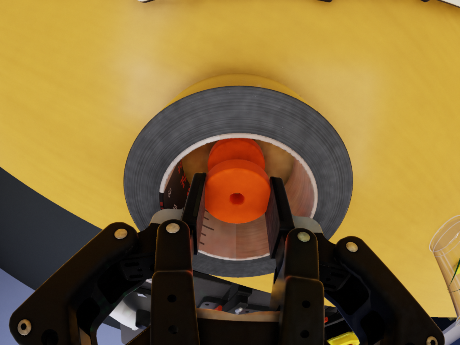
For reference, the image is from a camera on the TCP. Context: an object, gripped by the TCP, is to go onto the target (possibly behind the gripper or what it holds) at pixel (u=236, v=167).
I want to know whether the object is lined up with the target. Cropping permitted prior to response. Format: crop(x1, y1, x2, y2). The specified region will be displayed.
crop(180, 110, 290, 220)
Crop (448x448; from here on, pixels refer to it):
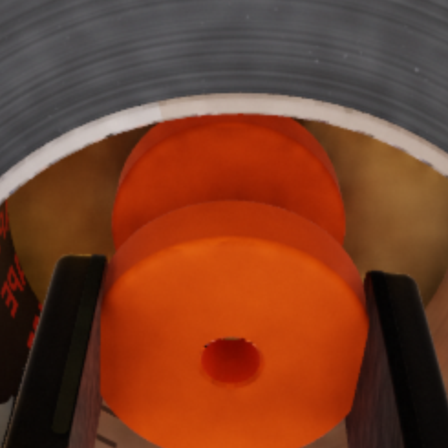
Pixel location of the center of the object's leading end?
(231, 315)
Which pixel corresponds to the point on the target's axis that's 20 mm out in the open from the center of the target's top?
(228, 304)
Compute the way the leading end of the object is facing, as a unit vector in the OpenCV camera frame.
[0.03, -0.54, 0.84]
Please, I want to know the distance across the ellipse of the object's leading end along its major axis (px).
270 px
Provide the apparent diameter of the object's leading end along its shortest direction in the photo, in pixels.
218 px
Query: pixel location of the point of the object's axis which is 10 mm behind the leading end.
(230, 363)
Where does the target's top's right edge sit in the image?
(346, 232)
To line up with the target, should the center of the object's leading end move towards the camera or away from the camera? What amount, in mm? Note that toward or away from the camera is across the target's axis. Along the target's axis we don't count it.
0 mm
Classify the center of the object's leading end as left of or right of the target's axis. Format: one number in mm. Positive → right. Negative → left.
0
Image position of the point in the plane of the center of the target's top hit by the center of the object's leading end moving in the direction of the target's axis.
(230, 233)
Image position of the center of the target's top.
(228, 232)
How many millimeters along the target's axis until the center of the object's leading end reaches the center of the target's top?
22 mm
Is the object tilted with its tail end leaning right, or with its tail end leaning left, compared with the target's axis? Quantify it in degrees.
Left, 1°
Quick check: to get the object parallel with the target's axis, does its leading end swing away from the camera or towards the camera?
Away
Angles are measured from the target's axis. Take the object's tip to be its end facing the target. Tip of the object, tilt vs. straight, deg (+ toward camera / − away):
3°
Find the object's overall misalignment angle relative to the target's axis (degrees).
3°
